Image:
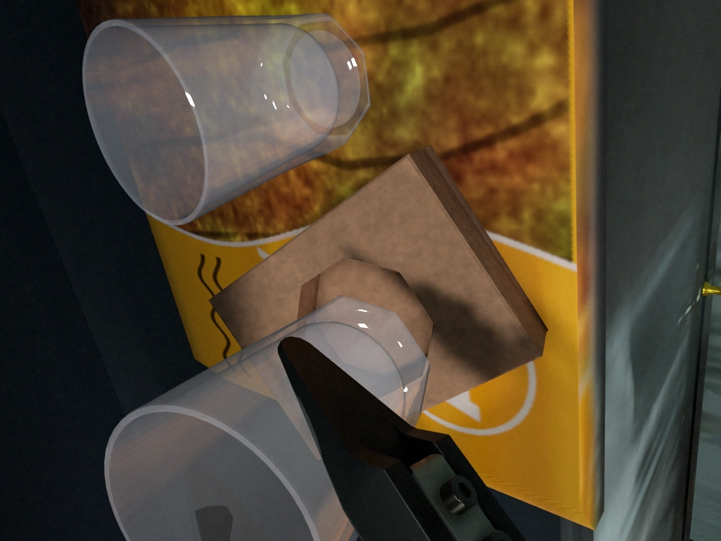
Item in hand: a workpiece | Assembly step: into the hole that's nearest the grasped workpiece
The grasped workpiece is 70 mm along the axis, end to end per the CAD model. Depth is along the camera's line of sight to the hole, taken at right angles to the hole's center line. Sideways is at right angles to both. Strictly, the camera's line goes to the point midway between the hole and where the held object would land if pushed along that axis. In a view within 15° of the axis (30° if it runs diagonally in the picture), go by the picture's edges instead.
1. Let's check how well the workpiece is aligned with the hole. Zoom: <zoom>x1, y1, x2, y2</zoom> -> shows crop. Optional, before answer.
<zoom>90, 111, 520, 541</zoom>
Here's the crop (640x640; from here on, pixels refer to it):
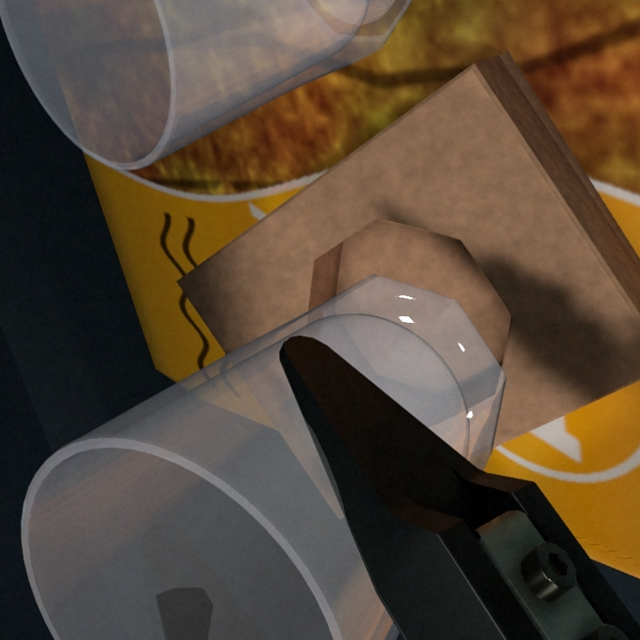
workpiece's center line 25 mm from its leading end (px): (345,438)
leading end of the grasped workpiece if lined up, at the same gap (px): (382,347)
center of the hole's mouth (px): (403,325)
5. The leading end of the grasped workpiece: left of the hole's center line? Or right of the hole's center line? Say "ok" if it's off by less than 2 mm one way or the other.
right
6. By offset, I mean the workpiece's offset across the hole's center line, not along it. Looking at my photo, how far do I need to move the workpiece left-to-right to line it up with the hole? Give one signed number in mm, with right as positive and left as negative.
-7.0 mm
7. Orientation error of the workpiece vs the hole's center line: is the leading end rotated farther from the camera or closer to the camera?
closer
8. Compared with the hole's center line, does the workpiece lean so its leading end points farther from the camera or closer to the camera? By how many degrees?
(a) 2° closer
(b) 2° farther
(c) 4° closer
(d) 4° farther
c
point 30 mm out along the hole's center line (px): (342,389)
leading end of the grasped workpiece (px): (407,373)
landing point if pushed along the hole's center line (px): (426,350)
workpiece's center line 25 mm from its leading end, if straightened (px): (354,436)
